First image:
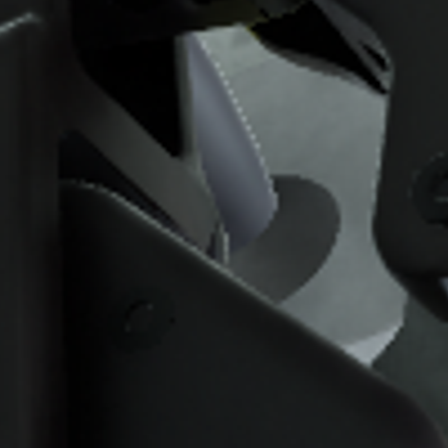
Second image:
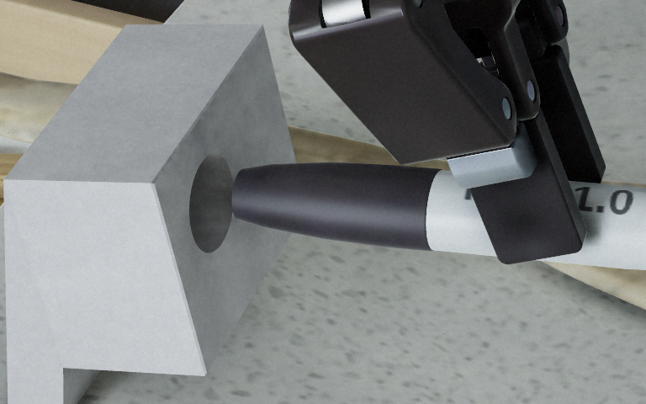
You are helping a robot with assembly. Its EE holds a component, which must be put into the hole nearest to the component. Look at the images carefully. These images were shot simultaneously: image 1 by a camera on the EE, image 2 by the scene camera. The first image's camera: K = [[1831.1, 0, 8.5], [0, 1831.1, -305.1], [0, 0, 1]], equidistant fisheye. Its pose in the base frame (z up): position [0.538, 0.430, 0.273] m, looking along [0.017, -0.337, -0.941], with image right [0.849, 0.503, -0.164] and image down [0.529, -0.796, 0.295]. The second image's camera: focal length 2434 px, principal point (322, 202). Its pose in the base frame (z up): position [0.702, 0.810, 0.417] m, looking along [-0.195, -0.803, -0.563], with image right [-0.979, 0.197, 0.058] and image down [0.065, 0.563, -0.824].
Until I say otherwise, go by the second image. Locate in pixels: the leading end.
(239, 193)
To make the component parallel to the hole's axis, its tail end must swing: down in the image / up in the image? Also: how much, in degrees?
2.9 deg up
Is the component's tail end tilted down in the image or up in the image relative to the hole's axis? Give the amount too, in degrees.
2.9 deg down
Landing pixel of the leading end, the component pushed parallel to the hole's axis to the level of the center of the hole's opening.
(206, 193)
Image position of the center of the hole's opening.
(211, 203)
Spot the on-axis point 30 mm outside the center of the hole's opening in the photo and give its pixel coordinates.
(320, 206)
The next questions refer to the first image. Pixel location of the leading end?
(231, 224)
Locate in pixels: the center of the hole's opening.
(247, 247)
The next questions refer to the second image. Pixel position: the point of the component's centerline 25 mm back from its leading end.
(334, 201)
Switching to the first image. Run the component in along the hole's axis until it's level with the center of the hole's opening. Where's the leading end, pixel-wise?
(260, 265)
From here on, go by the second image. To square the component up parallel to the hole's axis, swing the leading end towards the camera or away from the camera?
away
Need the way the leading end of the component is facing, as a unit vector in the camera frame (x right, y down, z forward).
[-0.96, -0.08, 0.28]
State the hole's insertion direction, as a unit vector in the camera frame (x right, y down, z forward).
[-0.92, -0.03, 0.39]
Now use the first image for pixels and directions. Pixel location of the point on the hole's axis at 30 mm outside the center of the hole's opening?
(149, 106)
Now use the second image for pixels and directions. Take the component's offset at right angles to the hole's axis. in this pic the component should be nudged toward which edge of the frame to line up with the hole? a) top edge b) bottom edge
b
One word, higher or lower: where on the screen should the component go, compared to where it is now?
lower
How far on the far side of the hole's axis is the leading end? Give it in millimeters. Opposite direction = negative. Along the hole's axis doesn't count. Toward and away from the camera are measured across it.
-3.5
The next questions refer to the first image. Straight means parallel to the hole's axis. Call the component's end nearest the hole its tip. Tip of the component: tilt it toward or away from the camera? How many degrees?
Away, 7.0°
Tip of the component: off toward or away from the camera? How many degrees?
Toward, 7.0°
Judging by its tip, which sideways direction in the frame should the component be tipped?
Left
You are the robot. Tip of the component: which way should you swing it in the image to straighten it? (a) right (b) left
b
